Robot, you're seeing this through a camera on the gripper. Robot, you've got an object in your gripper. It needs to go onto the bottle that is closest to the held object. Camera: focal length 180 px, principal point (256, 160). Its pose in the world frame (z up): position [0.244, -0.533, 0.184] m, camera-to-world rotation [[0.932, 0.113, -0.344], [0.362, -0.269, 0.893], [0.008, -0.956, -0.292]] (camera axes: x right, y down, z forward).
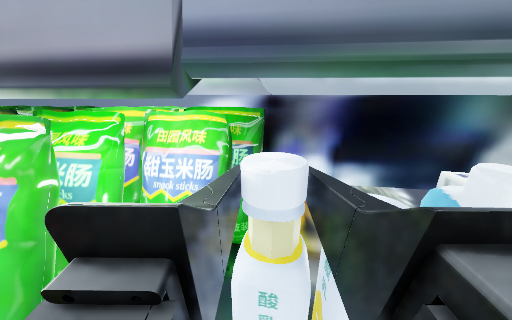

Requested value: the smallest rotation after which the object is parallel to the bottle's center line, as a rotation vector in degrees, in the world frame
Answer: [0, 1, 0]
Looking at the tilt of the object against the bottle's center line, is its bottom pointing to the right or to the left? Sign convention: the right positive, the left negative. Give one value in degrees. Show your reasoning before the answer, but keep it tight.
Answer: Bottom at (273, 202)
20 mm back along its center line: (273, 170)
If it were straight, that would be at (274, 170)
The difference has a component of 0.5 px to the left
At about 1.81 px/mm, that's 0.5 / 1.81 = 0.3 mm
Its top leans asin(0.3 / 20) = 1° that way, so its bottom points to the right
Answer: 1
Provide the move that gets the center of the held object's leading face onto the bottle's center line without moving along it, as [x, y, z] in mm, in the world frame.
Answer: [0.9, 0.0, 0.0]
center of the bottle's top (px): (274, 207)
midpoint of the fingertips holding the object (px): (269, 173)
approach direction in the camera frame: [-0.01, 0.96, 0.29]
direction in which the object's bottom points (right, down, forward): [0.00, 0.96, 0.28]
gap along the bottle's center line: 2.7 mm
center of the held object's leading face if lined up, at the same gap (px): (274, 203)
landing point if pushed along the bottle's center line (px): (273, 206)
